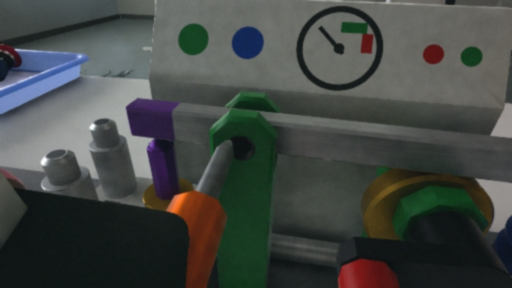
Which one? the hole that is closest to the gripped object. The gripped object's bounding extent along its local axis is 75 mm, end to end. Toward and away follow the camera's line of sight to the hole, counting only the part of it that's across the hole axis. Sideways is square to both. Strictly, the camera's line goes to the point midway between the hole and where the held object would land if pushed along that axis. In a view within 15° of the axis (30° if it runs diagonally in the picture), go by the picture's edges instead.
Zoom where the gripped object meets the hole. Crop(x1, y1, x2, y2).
crop(170, 70, 310, 210)
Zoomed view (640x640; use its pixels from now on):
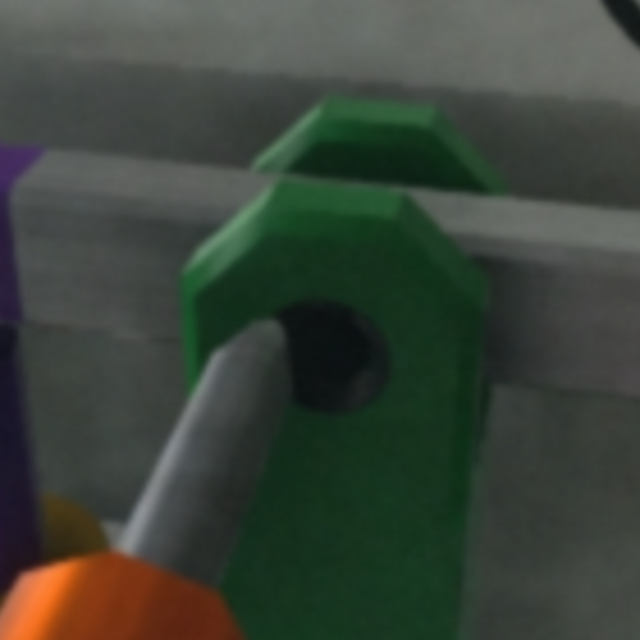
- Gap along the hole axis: 6.1 mm
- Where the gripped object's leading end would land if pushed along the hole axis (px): [288, 295]
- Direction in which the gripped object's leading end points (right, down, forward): [0.13, -0.49, 0.86]
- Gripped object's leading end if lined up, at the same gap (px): [307, 400]
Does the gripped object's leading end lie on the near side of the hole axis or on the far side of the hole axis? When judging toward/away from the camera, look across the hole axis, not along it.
Near side
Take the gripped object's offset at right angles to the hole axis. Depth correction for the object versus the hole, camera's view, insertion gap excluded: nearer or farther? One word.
farther
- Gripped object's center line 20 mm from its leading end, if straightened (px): [185, 504]
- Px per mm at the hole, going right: 12.7
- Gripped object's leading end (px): [268, 335]
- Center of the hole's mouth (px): [325, 357]
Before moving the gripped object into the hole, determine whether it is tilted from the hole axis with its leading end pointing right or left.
Left
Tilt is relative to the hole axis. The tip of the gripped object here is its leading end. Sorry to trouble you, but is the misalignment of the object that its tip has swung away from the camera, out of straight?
Yes
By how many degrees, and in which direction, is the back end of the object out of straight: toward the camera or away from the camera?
2°, toward the camera
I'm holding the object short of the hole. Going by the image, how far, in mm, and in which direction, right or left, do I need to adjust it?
4.6 mm, right
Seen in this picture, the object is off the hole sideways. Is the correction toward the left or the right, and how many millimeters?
Toward the right, 4.6 mm
